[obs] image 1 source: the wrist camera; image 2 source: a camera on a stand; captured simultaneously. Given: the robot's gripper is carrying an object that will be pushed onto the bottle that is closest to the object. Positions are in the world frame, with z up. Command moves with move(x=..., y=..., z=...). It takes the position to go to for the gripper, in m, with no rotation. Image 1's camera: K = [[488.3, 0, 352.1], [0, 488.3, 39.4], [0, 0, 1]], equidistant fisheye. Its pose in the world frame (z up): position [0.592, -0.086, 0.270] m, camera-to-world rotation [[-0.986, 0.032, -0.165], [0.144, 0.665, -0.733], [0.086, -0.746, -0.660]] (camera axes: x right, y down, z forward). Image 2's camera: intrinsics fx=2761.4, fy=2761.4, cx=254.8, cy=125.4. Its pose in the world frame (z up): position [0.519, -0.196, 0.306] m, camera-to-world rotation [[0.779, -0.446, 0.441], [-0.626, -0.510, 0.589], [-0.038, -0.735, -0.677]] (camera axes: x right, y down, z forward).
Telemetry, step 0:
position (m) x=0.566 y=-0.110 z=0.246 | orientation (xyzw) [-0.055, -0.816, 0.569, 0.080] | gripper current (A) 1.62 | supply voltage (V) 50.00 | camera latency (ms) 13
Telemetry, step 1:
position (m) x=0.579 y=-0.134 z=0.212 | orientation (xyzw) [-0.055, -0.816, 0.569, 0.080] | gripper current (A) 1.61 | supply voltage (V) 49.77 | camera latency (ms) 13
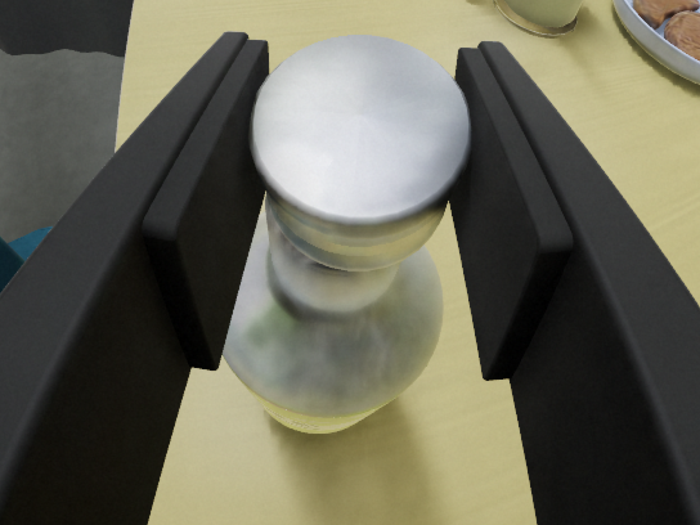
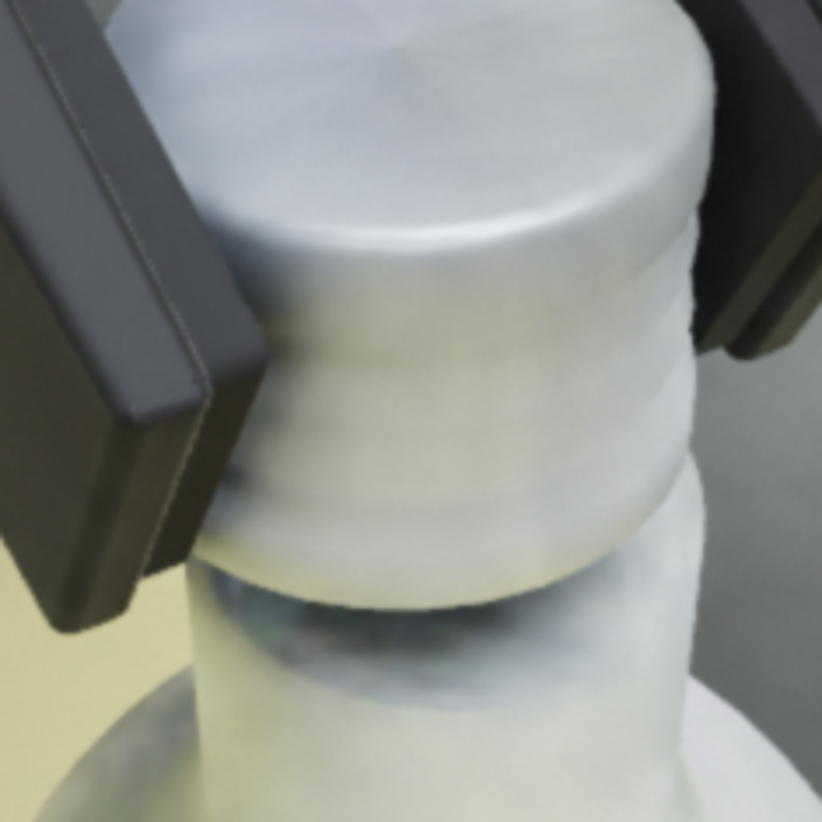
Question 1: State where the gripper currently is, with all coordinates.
x=0.579 y=-0.134 z=0.212
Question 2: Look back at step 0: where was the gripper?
x=0.566 y=-0.110 z=0.246
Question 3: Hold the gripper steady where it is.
move(x=0.579, y=-0.134, z=0.212)
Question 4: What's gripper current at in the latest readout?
1.61 A
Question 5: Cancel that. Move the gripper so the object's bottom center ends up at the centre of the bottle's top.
move(x=0.581, y=-0.135, z=0.205)
